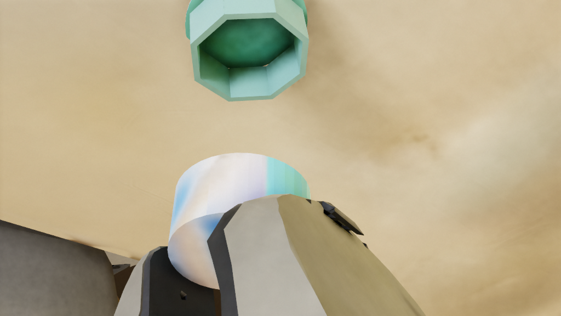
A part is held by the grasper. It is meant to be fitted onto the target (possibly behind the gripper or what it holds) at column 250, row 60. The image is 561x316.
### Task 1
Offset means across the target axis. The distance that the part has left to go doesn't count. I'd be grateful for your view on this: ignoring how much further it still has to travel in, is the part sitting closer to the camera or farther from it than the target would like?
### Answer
farther
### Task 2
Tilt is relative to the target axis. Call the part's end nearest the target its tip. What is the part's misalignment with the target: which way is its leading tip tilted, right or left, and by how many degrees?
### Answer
Right, 5 degrees
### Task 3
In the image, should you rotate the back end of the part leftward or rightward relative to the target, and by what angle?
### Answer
Rightward, 5°
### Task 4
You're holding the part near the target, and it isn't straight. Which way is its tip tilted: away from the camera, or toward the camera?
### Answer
toward
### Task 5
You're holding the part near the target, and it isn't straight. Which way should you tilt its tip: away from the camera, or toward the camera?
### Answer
away
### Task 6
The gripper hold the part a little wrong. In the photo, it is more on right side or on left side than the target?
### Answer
Left side
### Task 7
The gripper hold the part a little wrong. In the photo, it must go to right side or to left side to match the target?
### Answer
Right side
